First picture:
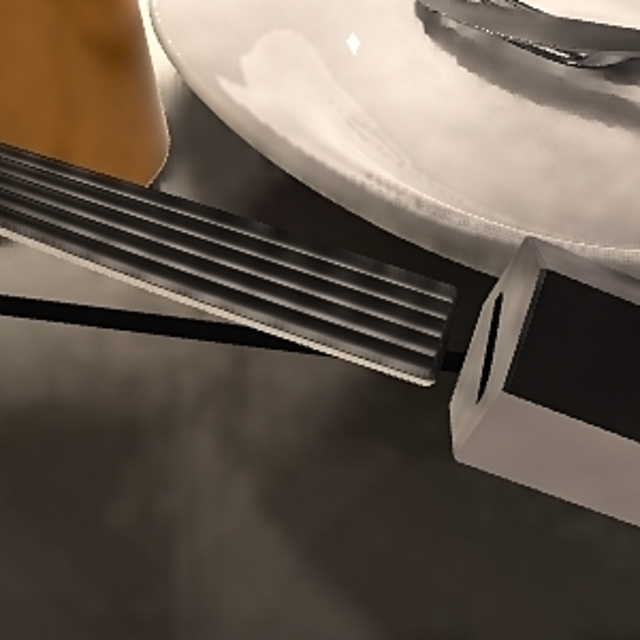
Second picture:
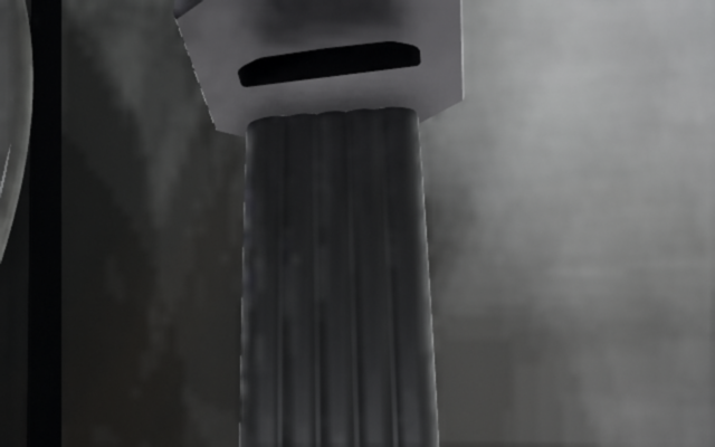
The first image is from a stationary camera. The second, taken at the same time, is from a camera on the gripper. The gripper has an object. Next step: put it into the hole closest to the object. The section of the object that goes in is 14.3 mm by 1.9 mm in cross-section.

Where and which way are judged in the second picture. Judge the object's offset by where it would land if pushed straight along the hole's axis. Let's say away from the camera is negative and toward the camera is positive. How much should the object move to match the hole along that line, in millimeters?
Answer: +1.5 mm

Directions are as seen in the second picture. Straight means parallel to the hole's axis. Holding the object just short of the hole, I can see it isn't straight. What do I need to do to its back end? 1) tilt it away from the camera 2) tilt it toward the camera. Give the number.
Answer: 2

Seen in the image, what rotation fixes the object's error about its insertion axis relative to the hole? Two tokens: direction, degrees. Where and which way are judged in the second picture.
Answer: anticlockwise 2
